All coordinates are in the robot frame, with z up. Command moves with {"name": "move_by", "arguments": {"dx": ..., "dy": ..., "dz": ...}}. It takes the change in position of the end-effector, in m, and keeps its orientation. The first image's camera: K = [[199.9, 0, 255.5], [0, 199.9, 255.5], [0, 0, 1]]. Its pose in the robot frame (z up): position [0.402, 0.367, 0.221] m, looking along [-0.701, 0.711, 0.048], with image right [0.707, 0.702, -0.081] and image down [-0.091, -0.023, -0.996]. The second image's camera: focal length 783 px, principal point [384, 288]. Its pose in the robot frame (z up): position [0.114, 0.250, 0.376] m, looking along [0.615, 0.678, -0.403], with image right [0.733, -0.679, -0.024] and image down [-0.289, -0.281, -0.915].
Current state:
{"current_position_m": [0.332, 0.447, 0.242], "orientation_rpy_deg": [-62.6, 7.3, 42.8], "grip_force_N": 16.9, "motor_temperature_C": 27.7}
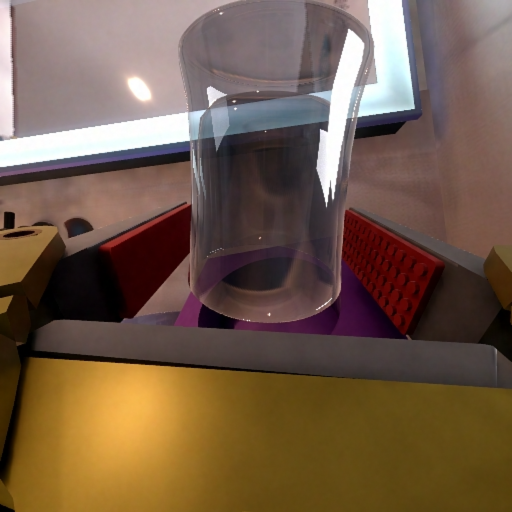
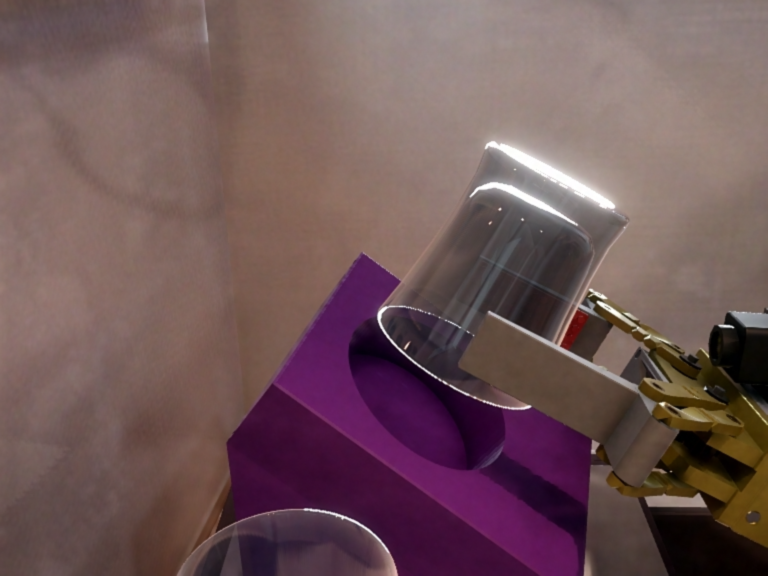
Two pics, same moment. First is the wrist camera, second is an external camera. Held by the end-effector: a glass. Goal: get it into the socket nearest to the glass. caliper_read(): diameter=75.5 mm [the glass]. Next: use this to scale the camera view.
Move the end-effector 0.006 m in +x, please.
{"name": "move_by", "arguments": {"dx": 0.006, "dy": 0.000, "dz": 0.000}}
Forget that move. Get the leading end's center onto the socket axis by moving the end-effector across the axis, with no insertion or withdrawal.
{"name": "move_by", "arguments": {"dx": -0.003, "dy": -0.002, "dz": -0.001}}
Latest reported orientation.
[-62.6, 7.3, 42.8]
